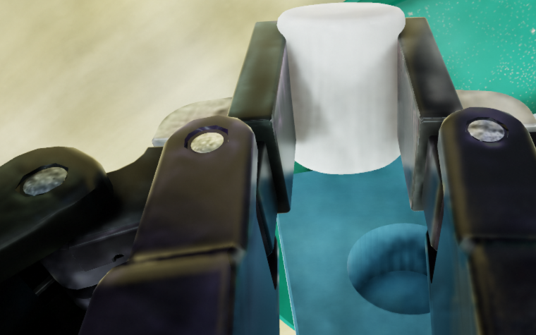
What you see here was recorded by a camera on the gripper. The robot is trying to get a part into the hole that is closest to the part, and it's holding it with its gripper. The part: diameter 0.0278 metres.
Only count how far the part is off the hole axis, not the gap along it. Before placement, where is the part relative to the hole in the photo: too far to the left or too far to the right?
It's too far to the left.
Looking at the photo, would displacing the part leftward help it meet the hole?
No
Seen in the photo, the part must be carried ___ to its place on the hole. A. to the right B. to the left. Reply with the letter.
A
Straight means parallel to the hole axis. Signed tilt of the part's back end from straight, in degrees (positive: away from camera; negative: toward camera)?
+5°
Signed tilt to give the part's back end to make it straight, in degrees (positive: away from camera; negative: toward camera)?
-5°
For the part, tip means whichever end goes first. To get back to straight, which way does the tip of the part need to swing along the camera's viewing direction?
Away from the camera
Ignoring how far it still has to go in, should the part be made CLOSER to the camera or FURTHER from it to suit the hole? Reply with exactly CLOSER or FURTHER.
CLOSER
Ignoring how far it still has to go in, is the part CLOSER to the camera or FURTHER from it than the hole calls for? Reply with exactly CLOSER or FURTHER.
FURTHER
